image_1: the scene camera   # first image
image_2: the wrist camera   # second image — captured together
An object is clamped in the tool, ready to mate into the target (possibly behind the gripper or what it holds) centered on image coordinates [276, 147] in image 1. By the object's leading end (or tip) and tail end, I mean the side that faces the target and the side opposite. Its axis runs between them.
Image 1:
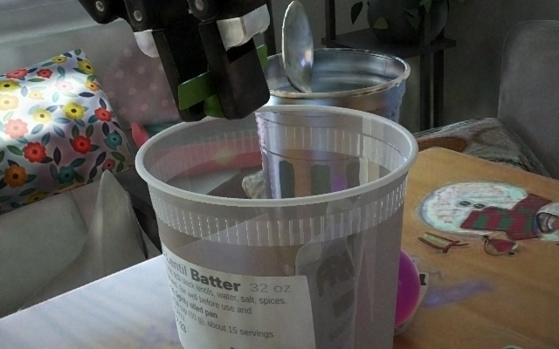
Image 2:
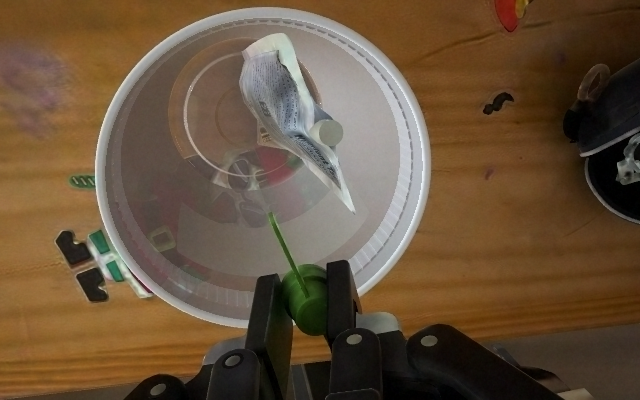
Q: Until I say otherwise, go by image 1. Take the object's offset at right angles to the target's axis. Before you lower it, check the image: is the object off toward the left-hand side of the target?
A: Yes

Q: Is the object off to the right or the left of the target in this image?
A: The left

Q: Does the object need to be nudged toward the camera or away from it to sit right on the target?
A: Away from it

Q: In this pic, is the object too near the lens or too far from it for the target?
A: Too near
